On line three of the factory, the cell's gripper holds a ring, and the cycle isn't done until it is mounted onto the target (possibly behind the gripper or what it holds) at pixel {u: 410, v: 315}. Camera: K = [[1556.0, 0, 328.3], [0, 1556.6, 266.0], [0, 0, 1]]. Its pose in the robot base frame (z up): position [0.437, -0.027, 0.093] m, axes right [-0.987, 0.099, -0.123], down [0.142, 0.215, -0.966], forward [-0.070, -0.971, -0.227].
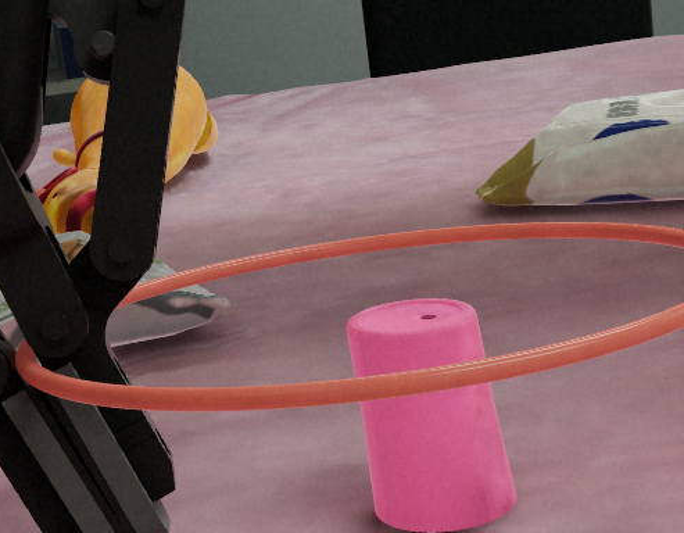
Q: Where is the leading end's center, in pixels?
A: (378, 308)
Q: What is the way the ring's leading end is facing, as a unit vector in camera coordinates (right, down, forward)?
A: [0.13, 0.98, 0.17]
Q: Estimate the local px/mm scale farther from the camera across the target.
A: 1.2
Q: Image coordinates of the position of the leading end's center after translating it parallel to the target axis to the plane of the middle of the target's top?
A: (381, 337)
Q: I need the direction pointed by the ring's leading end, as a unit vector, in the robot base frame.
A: [0.00, 0.06, -1.00]
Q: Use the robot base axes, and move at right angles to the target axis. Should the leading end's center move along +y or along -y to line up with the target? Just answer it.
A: -y
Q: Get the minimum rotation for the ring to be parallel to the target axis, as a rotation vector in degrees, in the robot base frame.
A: [-3, 0, 0]
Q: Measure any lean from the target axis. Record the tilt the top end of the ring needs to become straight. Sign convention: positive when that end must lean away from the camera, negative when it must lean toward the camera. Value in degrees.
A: -3°
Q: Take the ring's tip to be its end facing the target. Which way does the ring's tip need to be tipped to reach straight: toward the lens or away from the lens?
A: Away from the lens, by 3°.
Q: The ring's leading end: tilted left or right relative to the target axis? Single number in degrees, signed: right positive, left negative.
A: 1
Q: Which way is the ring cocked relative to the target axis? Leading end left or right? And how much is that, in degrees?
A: right, 1°
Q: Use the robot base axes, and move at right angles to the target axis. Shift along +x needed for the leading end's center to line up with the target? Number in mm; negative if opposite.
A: -8.0
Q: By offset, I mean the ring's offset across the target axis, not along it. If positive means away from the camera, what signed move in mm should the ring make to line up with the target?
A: +14.0 mm
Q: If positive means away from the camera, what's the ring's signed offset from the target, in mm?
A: -14.0 mm
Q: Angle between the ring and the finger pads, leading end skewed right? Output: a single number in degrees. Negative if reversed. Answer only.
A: -22
